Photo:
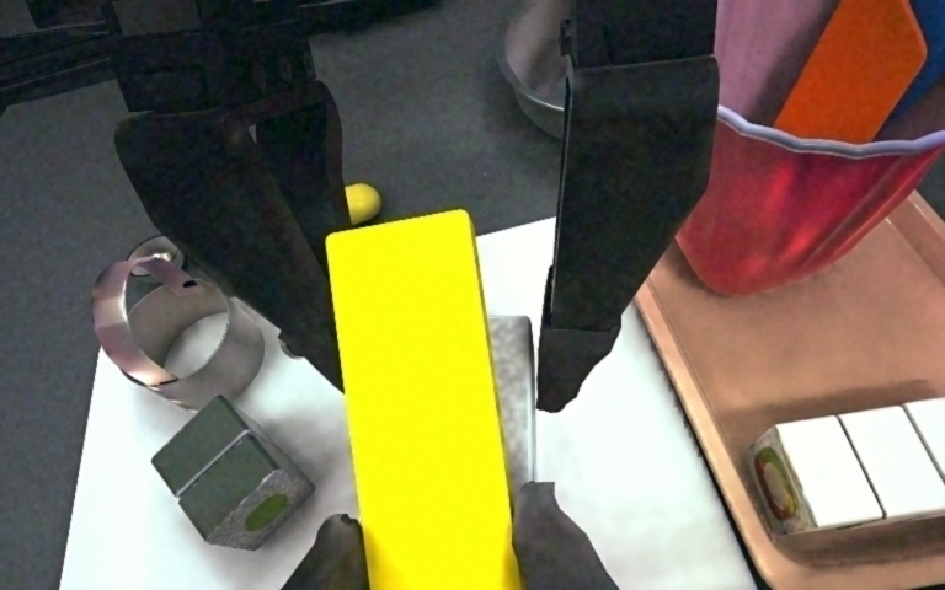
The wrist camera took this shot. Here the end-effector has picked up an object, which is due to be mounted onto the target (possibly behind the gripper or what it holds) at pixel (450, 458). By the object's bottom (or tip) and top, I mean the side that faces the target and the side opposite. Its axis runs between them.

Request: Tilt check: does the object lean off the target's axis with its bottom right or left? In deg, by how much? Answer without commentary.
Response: left, 1°
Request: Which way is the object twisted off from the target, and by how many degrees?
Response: Counterclockwise, 9°
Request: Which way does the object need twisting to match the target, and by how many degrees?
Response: Clockwise, 9°
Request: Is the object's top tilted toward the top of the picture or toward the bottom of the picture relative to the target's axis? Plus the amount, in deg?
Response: down, 26°
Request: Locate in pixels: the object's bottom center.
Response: (435, 431)
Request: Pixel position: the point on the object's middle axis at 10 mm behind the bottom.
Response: (425, 442)
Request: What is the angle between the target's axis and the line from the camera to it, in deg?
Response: 17°
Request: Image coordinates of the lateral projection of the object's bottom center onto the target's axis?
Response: (431, 431)
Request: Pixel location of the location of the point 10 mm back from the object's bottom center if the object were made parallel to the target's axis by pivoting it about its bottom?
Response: (424, 415)
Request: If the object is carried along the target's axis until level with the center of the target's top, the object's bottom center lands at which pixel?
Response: (454, 459)
